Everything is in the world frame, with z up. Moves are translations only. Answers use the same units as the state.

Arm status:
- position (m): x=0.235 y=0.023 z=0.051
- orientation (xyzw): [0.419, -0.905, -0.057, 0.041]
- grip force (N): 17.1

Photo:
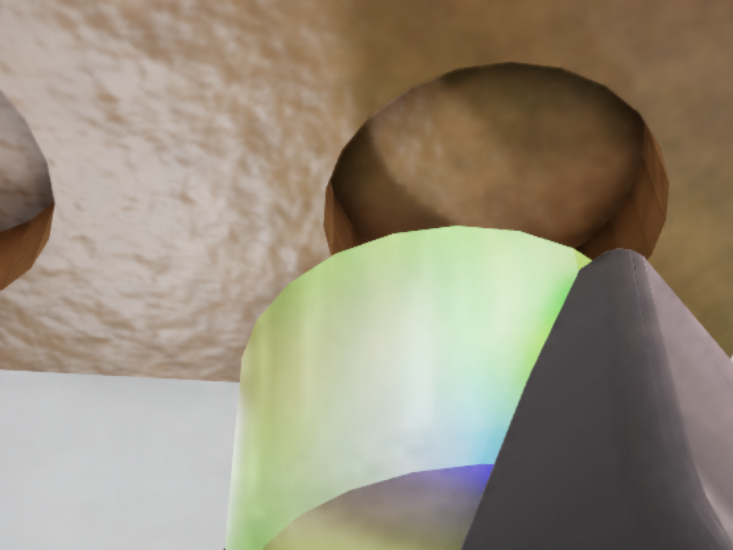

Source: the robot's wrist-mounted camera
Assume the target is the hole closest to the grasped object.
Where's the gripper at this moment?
x=0.235 y=0.023 z=0.051

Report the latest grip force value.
17.1 N

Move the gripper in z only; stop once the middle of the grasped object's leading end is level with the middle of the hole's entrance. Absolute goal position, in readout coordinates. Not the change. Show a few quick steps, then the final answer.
Now at x=0.235 y=0.023 z=0.051
Move by x=0.000 y=0.000 z=-0.020
x: 0.235 + 0.000 = 0.235
y: 0.023 + 0.000 = 0.023
z: 0.051 - 0.020 = 0.031
Final answer: x=0.235 y=0.023 z=0.031

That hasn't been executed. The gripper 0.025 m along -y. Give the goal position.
x=0.235 y=-0.002 z=0.051
